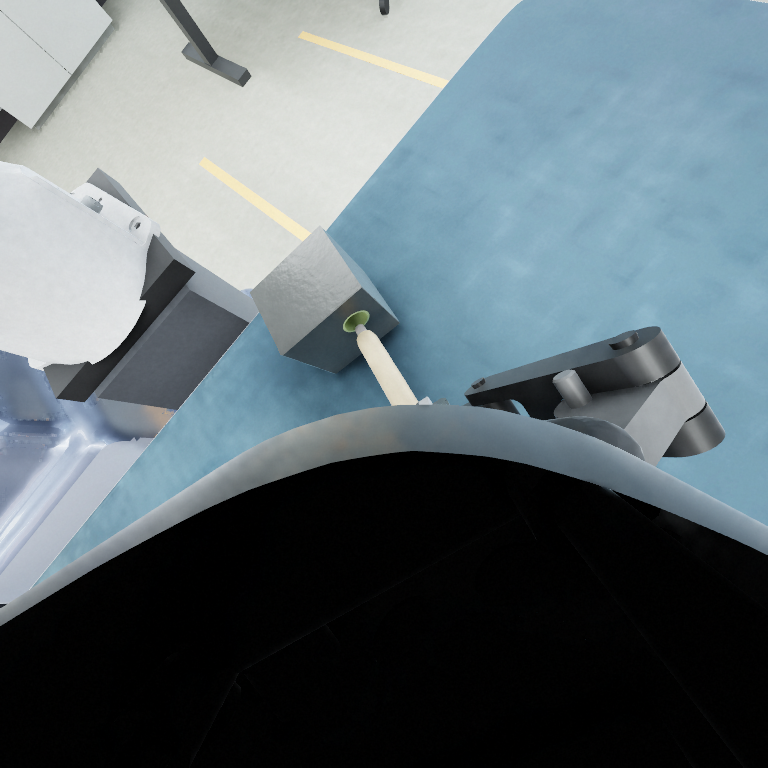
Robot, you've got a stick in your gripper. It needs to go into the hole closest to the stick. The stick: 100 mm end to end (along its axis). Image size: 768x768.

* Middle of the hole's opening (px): (356, 321)
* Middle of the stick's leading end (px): (358, 326)
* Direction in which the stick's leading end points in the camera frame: [-0.46, -0.78, 0.43]
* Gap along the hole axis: 3 mm
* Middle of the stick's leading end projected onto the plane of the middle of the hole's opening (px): (356, 323)
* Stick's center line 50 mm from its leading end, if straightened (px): (401, 394)
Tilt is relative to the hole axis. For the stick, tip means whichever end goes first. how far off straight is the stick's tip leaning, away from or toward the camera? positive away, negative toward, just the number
+5°
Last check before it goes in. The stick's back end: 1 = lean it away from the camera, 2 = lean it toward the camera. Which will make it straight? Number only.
1
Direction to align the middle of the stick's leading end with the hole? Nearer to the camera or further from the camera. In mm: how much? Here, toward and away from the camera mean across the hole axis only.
Nearer, 2 mm
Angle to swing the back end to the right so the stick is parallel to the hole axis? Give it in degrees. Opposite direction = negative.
1
